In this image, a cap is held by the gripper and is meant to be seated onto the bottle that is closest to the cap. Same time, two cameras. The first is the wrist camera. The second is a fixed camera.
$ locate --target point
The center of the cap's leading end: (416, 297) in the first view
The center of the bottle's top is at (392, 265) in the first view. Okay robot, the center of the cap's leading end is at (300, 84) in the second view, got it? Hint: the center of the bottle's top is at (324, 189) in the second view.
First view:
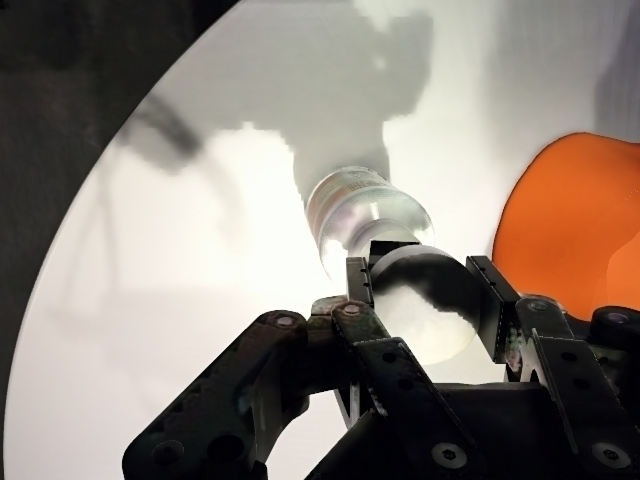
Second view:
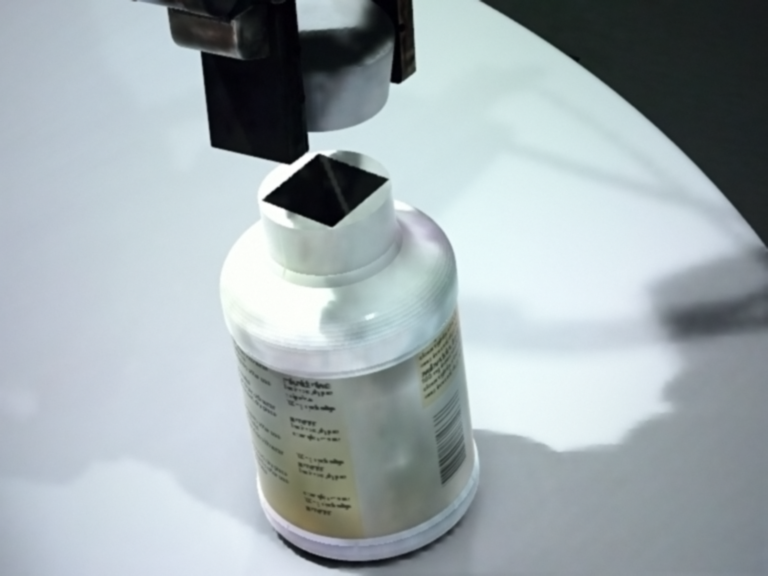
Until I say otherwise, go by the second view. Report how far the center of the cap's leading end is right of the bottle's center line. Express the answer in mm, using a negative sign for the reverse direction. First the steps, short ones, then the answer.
Leading end at (300, 84), bottle at (324, 189)
Gap along the axis ≈ 29.0 mm
Pushed straight on, it lands at (317, 190)
Its miss has a component of 7.5 px left
Scale that way ≈ 4.38 px/mm
Offset = 7.5 / 4.38 = 1.7 mm
=> -1.7

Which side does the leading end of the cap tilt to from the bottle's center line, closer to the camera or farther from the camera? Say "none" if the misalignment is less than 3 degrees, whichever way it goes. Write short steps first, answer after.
If it were straight, the cap would be seen about 57° from end-on
It's seen about 59° from end-on
Its rear end leans 59 - 57 = 2° farther from the camera, so its leading end points closer to the camera
=> none

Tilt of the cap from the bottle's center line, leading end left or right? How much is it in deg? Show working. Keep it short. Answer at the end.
Leading end at (300, 84)
10 mm back along its center line: (304, 45)
If it were straight, that would be at (294, 46)
The difference has a component of 9.3 px right
At about 4.58 px/mm, that's 9.3 / 4.58 = 2.0 mm
Its rear end leans asin(2.0 / 10) = 12° that way, so its leading end points left
=> left, 12 degrees
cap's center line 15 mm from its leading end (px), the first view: (424, 310)
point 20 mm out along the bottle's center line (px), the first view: (406, 284)
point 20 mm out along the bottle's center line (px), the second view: (313, 117)
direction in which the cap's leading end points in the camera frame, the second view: [-0.09, 0.80, 0.59]
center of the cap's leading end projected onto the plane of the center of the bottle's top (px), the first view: (394, 268)
